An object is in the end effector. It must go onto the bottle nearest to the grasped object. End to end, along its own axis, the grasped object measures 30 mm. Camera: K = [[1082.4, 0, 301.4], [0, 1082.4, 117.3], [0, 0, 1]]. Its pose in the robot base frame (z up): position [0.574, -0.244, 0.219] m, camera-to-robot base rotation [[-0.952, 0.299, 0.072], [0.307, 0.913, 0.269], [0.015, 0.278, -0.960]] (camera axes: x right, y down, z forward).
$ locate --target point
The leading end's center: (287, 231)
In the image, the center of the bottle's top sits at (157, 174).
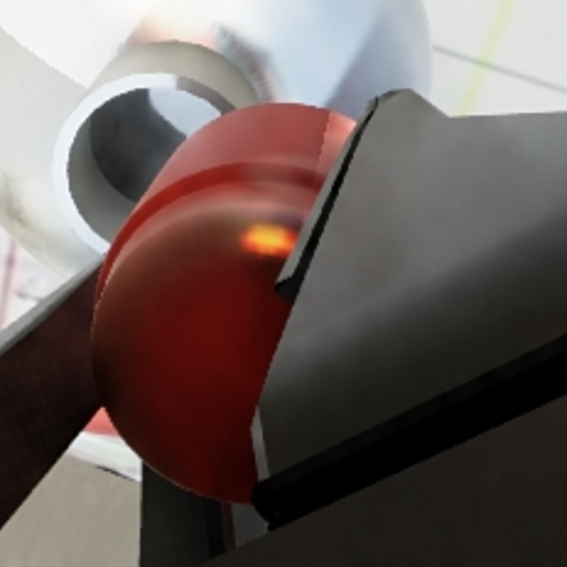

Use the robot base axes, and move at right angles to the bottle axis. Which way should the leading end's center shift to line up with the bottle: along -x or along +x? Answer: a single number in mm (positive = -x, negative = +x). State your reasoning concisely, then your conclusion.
Move right ≈ -14.3 mm, along [-0.89, 0.46, 0.00]
Move to the far side ≈ -1.7 mm, along [0.46, 0.89, 0.00]
x: -14.3 × -0.89 + -1.7 × 0.46 = 11.9 mm
So: -11.9

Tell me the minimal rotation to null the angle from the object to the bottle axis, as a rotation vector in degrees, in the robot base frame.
[-3, -5, 0]

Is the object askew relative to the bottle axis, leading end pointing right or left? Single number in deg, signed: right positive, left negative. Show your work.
Leading end at (287, 231)
30 mm back along its center line: (248, 372)
If it were straight, that would be at (288, 381)
The difference has a component of 40.6 px left
At about 13.17 px/mm, that's 40.6 / 13.17 = 3.1 mm
Its tail end leans asin(3.1 / 30) = 6° that way, so its leading end points right
So: 6

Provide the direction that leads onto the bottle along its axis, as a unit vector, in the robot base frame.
[0.00, 0.00, -1.00]

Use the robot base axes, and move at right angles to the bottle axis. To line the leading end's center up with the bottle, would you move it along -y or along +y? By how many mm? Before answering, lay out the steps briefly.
Move right ≈ -14.3 mm, along [-0.89, 0.46, 0.00]
Move to the far side ≈ -1.7 mm, along [0.46, 0.89, 0.00]
y: -14.3 × 0.46 + -1.7 × 0.89 = -8.1 mm
So: 8.1 mm -y

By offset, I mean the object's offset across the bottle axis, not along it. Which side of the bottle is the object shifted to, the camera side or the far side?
The far side, 1.7 mm.

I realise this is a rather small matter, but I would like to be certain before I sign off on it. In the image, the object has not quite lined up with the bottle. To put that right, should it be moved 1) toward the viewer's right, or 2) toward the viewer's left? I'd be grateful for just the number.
2

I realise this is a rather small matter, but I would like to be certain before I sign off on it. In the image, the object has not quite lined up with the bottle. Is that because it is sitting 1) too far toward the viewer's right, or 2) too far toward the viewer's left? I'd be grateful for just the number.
1

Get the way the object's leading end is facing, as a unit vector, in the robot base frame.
[-0.09, 0.05, -0.99]
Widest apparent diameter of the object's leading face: 273 px
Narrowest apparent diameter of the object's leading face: 254 px
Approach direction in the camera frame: [-0.01, -0.28, 0.96]
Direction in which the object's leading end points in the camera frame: [0.09, -0.26, 0.96]
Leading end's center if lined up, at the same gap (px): (150, 194)
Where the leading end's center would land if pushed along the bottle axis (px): (287, 209)
